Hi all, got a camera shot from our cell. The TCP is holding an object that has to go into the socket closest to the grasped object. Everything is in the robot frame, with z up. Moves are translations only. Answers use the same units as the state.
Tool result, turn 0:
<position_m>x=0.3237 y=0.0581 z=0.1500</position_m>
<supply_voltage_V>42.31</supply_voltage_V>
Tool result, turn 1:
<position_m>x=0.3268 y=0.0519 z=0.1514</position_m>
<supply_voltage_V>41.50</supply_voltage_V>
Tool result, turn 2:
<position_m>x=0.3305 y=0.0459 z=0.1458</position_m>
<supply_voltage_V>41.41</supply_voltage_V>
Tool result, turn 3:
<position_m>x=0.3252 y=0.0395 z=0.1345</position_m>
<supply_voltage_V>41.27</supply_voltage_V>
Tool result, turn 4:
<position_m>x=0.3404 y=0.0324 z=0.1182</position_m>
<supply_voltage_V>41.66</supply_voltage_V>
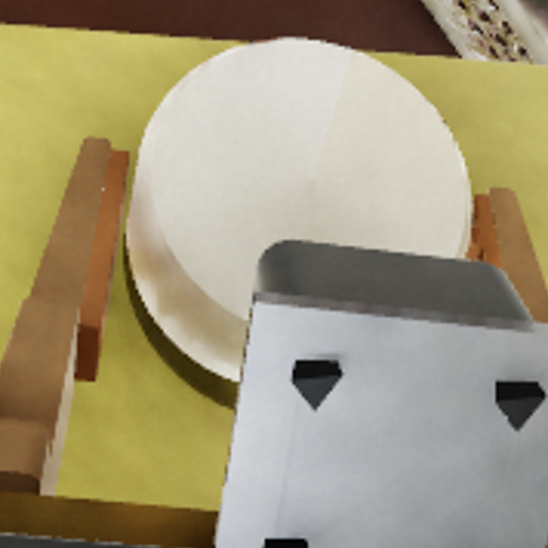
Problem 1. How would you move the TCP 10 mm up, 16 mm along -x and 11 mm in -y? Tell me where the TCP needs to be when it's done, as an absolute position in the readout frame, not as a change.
x=0.3244 y=0.0214 z=0.1282
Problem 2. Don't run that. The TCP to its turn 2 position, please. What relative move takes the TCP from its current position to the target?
x=-0.0099 y=0.0135 z=0.0276
